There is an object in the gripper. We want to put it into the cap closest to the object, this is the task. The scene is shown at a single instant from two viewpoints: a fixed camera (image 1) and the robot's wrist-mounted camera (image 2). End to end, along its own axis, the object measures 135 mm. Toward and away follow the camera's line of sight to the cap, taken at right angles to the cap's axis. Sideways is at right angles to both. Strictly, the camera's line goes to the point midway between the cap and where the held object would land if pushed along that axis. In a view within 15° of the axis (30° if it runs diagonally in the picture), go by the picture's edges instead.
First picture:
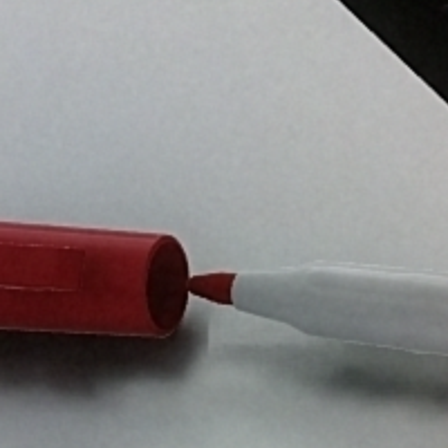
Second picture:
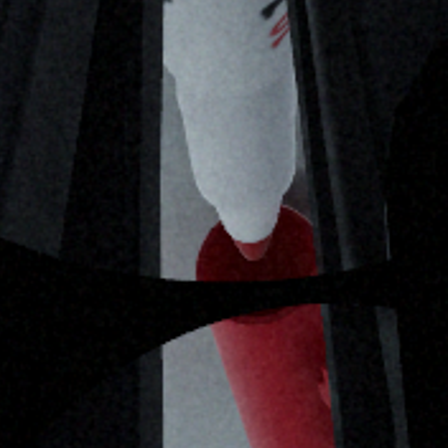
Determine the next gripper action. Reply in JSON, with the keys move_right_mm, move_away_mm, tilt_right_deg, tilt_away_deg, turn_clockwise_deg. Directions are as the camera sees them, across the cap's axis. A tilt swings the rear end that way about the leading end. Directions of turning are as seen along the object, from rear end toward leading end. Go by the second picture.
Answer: {"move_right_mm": 0.1, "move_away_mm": 0.4, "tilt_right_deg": -5, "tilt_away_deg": 2, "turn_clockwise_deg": 0}
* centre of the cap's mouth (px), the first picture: [167, 285]
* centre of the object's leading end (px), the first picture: [188, 284]
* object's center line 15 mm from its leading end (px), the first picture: [311, 298]
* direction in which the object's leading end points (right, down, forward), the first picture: [-0.85, -0.10, 0.52]
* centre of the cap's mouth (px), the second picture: [258, 262]
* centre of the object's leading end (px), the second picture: [254, 252]
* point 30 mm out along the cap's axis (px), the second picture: [200, 81]
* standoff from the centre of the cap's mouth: 3 mm
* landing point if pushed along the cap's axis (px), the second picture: [258, 266]
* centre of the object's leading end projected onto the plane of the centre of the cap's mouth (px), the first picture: [166, 282]
